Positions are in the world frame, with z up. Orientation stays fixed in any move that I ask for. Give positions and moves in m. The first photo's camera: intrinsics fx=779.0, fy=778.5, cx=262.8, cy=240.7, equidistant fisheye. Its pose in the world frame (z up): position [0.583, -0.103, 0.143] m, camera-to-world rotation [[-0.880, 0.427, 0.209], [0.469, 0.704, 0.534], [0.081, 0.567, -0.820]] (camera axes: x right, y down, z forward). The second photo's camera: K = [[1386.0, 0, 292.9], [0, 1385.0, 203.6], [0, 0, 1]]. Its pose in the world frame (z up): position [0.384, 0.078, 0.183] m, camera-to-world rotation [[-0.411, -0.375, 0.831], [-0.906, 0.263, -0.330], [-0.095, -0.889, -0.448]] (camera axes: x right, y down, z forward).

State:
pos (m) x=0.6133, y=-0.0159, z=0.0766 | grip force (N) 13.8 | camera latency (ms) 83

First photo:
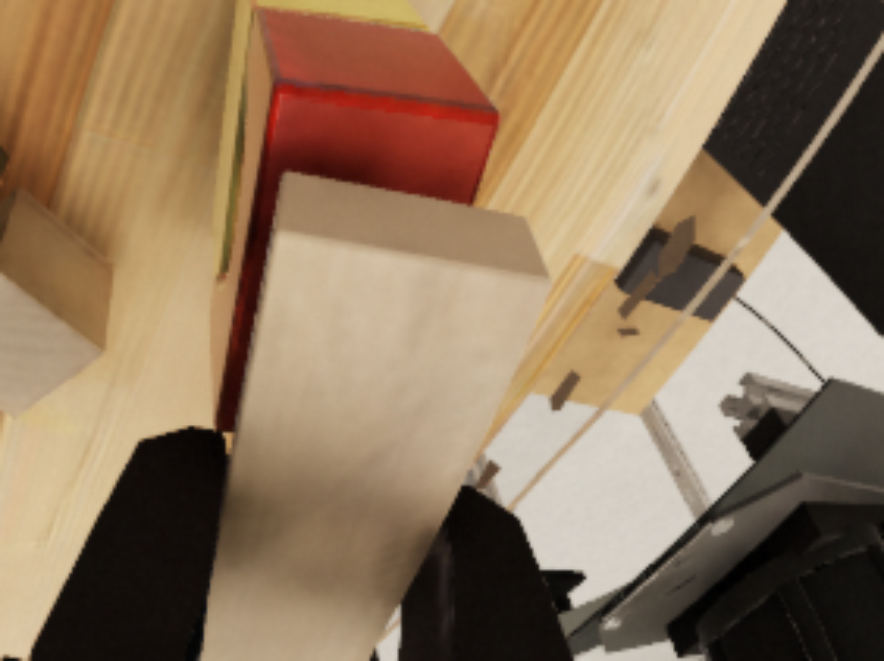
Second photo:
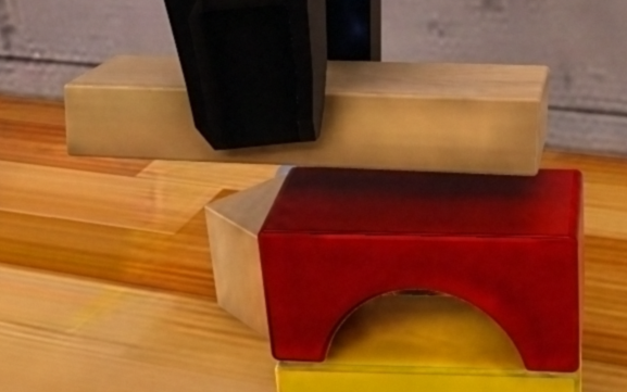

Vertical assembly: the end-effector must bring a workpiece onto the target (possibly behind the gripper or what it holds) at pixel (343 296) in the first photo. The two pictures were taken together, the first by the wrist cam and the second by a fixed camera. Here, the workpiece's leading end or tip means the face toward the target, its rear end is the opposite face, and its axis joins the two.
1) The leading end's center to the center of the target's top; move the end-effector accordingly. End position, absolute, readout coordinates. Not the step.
x=0.6010, y=-0.0337, z=0.0651
